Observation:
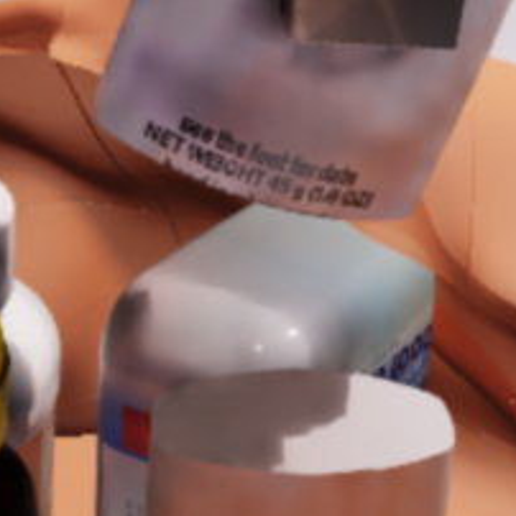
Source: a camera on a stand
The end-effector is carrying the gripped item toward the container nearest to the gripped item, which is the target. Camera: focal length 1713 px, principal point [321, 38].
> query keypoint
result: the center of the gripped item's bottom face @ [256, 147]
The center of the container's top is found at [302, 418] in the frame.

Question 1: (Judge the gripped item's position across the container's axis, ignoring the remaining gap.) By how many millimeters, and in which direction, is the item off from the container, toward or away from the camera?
18.6 mm away from the camera
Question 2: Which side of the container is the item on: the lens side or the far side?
the far side
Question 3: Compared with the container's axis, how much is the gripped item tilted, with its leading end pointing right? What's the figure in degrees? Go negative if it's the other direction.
-17
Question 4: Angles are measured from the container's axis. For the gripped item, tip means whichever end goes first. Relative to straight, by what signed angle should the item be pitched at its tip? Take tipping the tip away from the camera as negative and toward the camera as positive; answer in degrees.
+4°
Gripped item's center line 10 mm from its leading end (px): [282, 86]
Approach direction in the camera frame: [-0.08, 0.93, 0.36]
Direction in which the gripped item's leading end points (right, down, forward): [-0.37, 0.84, 0.39]
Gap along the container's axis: 30.6 mm
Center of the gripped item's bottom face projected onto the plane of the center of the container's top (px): [242, 340]
